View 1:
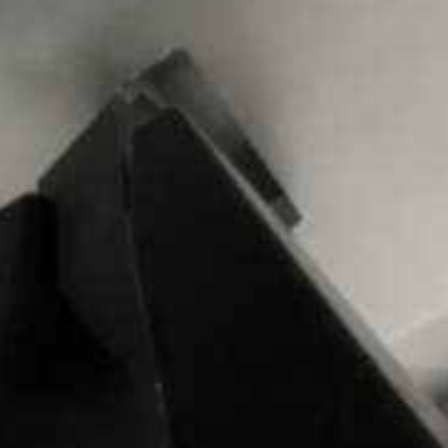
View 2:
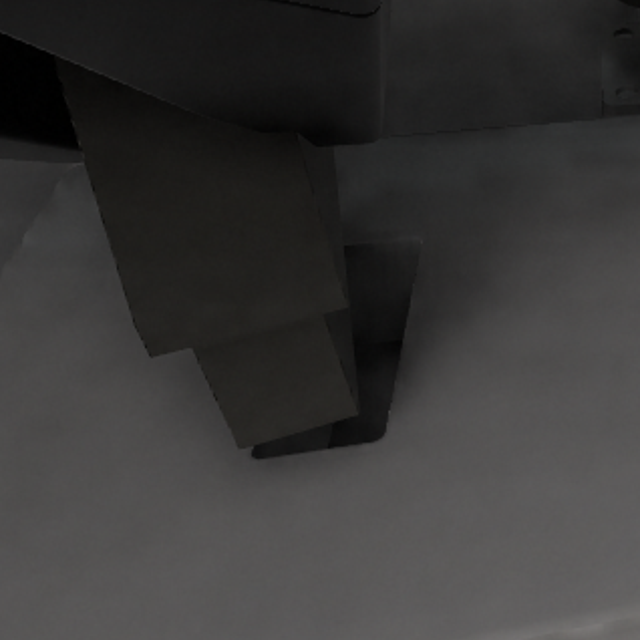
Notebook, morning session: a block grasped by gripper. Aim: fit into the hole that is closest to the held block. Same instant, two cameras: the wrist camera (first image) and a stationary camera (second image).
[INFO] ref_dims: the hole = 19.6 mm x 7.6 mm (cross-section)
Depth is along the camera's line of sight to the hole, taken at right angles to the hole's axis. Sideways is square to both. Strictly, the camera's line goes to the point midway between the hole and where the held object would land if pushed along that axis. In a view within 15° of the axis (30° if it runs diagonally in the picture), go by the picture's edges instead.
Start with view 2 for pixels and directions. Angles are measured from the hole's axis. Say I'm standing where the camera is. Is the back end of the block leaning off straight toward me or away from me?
Away
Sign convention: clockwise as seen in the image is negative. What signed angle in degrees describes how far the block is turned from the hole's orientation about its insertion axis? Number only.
13.2
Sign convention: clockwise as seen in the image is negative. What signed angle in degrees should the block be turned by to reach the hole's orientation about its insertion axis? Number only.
-13.2
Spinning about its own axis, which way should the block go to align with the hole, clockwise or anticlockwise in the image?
It should go clockwise.
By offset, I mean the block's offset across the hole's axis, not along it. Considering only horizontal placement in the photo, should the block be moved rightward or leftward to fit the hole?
It should be moved rightward.
